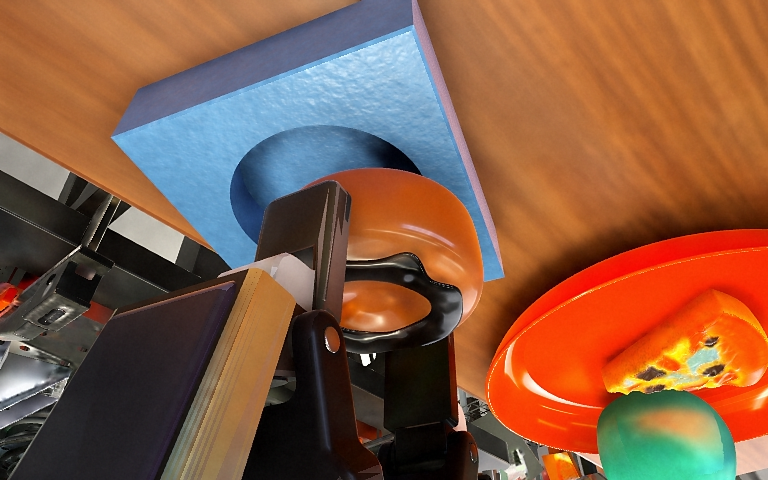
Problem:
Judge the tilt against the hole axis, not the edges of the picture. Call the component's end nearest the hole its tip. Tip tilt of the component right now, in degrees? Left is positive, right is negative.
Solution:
+1.6°
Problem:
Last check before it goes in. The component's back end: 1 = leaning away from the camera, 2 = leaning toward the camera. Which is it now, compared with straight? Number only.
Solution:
1
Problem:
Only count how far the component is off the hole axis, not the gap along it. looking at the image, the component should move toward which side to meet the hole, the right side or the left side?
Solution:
the left side
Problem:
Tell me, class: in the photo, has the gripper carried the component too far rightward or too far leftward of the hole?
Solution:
It has carried it too far rightward.
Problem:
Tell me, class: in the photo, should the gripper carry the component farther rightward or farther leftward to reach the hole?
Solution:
It should carry it farther leftward.
